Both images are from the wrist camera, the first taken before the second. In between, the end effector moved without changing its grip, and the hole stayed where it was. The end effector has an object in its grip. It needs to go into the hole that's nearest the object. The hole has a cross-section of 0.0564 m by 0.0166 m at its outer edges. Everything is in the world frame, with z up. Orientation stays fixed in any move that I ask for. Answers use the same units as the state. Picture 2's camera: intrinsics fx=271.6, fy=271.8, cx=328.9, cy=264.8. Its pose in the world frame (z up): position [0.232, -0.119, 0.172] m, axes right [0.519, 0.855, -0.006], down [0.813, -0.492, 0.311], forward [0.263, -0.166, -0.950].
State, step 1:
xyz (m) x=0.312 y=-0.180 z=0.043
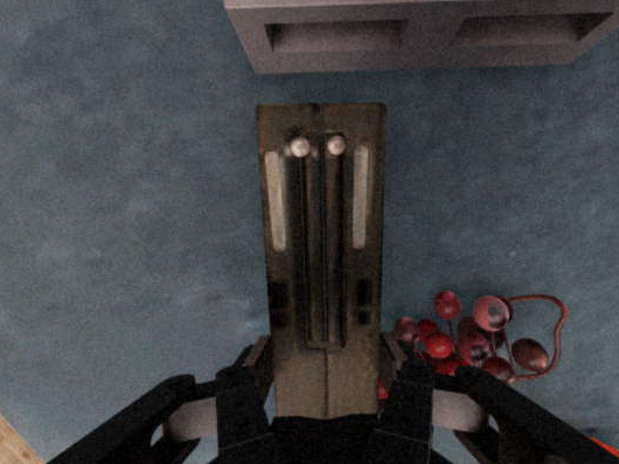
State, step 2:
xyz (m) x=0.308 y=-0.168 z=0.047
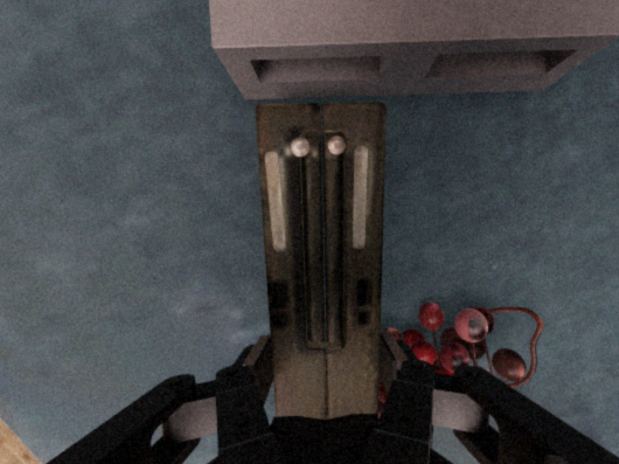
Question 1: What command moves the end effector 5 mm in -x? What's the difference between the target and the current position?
x=-0.005 y=0.000 z=0.000

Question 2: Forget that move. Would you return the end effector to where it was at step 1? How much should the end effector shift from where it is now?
x=0.004 y=-0.012 z=-0.004

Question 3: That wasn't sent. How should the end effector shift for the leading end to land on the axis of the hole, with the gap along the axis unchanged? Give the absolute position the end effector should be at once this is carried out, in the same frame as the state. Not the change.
x=0.308 y=-0.168 z=0.047
